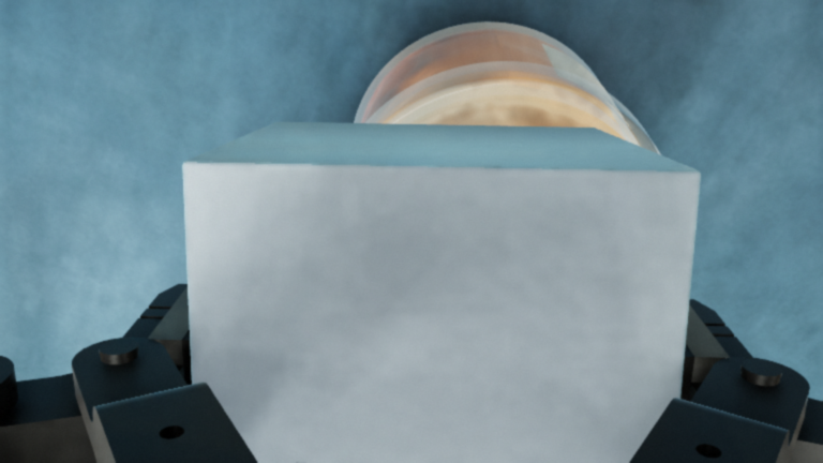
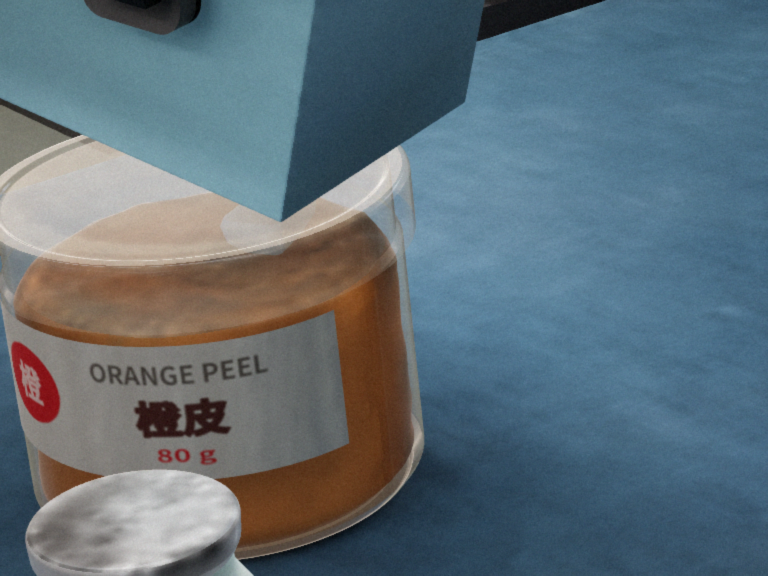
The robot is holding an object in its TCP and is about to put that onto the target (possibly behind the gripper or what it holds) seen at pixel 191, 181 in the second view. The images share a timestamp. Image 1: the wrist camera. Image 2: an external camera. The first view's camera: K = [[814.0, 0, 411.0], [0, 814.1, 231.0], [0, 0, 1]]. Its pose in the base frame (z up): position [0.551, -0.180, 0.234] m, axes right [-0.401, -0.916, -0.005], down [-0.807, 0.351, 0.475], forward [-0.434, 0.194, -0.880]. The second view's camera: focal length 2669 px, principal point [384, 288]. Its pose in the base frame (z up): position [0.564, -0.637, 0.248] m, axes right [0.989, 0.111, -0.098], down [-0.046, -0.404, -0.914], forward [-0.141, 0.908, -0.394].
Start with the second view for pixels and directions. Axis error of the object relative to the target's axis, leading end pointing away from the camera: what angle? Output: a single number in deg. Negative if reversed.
9
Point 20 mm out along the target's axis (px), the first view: [510, 298]
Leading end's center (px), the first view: [431, 279]
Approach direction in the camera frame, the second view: [0.10, 0.91, 0.39]
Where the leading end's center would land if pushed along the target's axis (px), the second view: [237, 151]
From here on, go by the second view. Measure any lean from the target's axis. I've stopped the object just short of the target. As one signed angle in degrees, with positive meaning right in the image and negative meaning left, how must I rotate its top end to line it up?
-14°
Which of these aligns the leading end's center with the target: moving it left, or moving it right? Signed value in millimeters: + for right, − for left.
-9.7
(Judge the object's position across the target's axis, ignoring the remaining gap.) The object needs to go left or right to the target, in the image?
Left
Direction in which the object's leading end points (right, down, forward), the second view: [-0.15, 0.85, 0.51]
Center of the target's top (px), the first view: [501, 253]
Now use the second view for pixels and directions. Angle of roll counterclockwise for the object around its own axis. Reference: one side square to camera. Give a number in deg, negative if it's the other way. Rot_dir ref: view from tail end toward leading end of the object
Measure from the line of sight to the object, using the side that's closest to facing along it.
-30
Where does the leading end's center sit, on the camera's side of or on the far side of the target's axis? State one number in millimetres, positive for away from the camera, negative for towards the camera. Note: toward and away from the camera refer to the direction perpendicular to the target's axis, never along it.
13.8
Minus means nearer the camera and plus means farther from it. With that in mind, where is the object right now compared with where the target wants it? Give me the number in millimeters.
+13.8 mm
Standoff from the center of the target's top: 11.5 mm
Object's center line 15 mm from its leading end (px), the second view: [239, 29]
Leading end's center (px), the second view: [230, 97]
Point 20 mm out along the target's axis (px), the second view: [178, 84]
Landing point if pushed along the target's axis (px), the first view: [430, 253]
